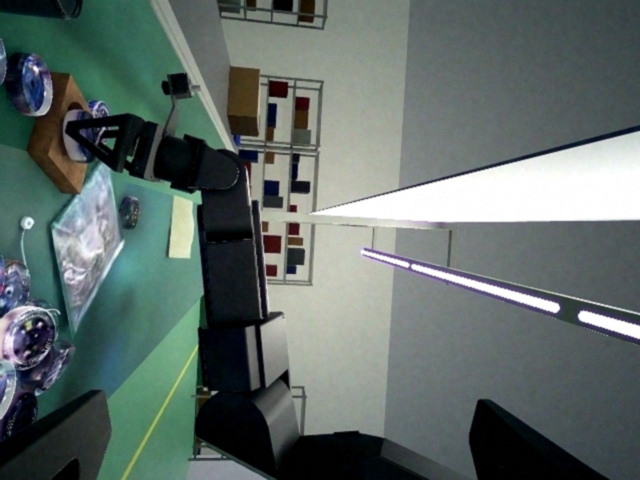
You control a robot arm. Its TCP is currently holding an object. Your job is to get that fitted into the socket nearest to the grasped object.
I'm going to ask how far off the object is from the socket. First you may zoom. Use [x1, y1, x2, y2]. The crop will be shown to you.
[20, 70, 140, 190]
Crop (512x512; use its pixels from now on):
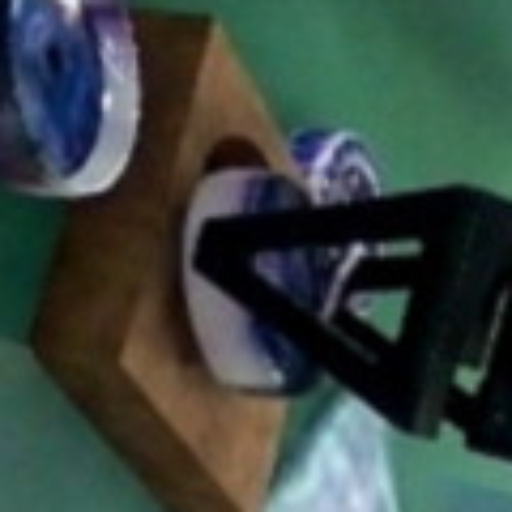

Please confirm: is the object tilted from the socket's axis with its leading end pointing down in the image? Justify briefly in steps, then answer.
Leading end at (233, 285)
30 mm back along its center line: (343, 287)
If it were straight, that would be at (343, 293)
The difference has a component of 6.2 px up in the image
At about 3.55 px/mm, that's 6.2 / 3.55 = 1.7 mm
Its back end leans asin(1.7 / 30) = 3° that way, so its leading end points down in the image
=> yes

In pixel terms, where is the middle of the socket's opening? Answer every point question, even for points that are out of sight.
(243, 253)

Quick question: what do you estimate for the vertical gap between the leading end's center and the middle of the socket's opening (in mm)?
5.3 mm

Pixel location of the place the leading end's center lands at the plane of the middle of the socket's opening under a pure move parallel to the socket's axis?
(213, 283)
